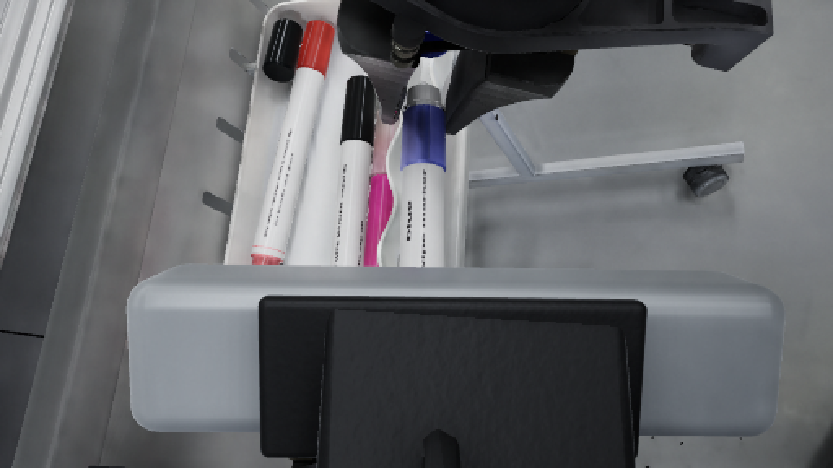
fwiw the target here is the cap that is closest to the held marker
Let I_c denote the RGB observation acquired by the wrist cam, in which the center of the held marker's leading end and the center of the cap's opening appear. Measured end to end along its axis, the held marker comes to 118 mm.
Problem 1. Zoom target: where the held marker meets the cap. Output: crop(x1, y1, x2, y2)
crop(320, 0, 530, 210)
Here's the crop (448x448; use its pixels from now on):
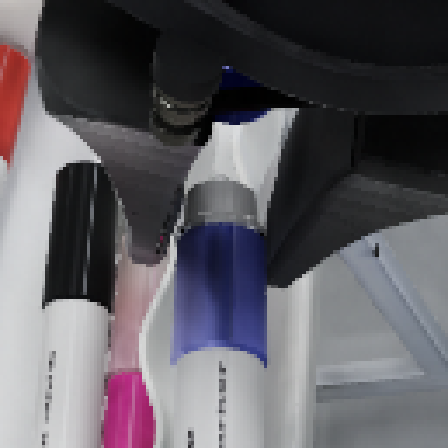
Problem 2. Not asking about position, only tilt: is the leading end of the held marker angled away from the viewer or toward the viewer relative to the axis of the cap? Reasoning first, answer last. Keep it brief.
Leading end at (220, 175)
50 mm back along its center line: (217, 425)
If it were straight, that would be at (193, 408)
The difference has a component of 16.4 px away from the viewer
At about 2.76 px/mm, that's 16.4 / 2.76 = 5.9 mm
Its rear end leans asin(5.9 / 50) = 7° that way, so its leading end points toward the viewer
=> Toward
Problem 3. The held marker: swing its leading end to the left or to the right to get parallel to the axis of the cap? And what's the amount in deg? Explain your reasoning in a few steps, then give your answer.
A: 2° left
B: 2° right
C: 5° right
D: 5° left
Leading end at (220, 175)
50 mm back along its center line: (217, 425)
If it were straight, that would be at (193, 408)
The difference has a component of 25.5 px to the right
At about 5.78 px/mm, that's 25.5 / 5.78 = 4.4 mm
Its rear end leans asin(4.4 / 50) = 5° that way, so its leading end points to the left
=> C
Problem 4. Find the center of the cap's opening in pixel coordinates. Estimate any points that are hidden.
(231, 97)
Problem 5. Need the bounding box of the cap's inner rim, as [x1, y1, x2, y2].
[194, 70, 268, 123]
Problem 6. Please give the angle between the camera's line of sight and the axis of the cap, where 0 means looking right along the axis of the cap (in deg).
48
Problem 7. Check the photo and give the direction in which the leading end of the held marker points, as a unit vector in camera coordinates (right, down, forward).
[0.02, -0.95, 0.30]
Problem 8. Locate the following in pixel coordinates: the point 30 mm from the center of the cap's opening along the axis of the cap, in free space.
(217, 220)
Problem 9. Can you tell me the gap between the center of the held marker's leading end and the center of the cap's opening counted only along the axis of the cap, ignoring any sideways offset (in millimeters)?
22.0
